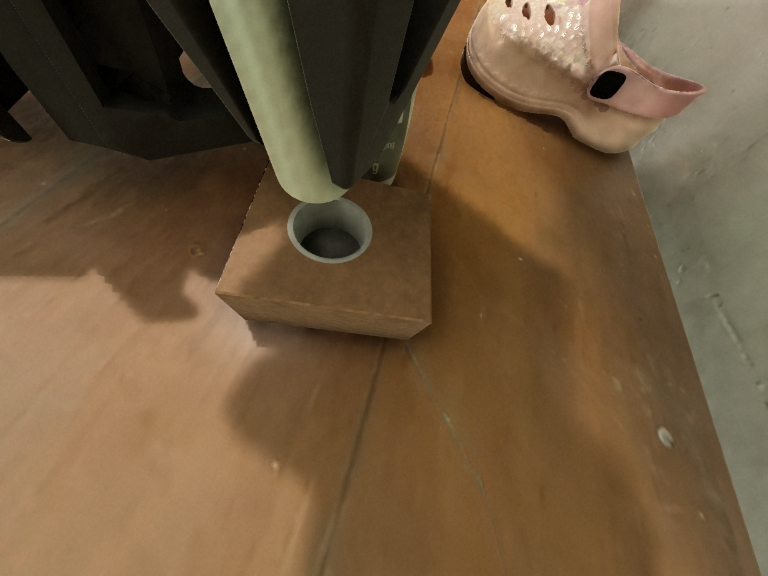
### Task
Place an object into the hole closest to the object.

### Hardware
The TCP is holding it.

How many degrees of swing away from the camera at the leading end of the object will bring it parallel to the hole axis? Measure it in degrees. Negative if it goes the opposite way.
-11.7
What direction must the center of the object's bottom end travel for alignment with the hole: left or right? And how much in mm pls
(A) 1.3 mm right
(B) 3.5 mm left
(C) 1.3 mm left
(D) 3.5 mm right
D
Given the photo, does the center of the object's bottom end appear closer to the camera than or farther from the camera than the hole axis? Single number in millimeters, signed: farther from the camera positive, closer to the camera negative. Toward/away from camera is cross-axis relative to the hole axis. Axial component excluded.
-2.6
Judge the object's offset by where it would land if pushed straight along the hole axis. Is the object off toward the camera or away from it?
toward
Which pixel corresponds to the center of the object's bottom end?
(316, 168)
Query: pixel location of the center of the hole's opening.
(331, 227)
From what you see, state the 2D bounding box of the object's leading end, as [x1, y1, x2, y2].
[276, 135, 355, 204]
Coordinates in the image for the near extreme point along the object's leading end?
(318, 204)
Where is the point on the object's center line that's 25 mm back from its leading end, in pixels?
(276, 21)
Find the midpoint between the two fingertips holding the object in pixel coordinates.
(317, 151)
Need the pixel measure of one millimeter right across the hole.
3.2
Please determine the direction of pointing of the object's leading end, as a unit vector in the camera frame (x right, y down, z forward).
[-0.09, 0.20, 0.98]
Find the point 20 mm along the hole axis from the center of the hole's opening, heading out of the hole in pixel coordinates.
(332, 175)
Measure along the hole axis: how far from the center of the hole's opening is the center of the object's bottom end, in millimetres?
23.6 mm
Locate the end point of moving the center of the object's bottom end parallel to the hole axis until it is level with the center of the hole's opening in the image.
(320, 233)
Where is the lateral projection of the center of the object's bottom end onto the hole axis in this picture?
(332, 162)
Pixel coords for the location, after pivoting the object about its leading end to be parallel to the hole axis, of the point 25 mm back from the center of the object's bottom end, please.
(308, 0)
